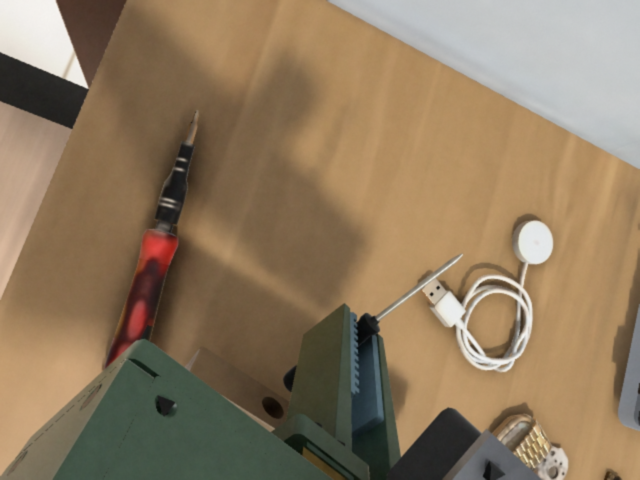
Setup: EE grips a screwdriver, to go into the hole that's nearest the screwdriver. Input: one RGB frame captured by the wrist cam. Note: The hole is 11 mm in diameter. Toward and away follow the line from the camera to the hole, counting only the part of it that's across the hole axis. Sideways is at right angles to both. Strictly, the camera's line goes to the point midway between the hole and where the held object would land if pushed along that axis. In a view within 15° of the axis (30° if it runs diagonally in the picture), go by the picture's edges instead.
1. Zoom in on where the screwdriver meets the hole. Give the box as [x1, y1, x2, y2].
[230, 350, 330, 450]
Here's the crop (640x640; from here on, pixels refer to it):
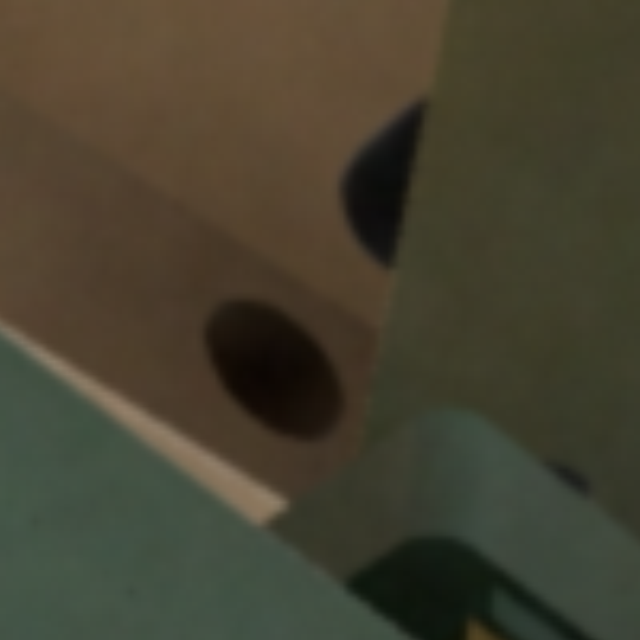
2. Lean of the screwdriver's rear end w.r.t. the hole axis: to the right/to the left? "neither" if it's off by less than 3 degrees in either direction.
Right
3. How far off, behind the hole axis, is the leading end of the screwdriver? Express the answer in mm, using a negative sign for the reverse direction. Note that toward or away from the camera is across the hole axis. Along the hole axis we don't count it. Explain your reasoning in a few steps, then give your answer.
Leading end at (378, 225), hole at (275, 368)
Gap along the axis ≈ 7.1 mm
Pushed straight in, it lands at (316, 294)
Its miss has a component of 81.8 px away from the viewer
Scale that way ≈ 8.66 px/mm
Offset = 81.8 / 8.66 = 9.4 mm
So: 9.4
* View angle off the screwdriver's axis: 58 degrees
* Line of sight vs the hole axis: 56 degrees
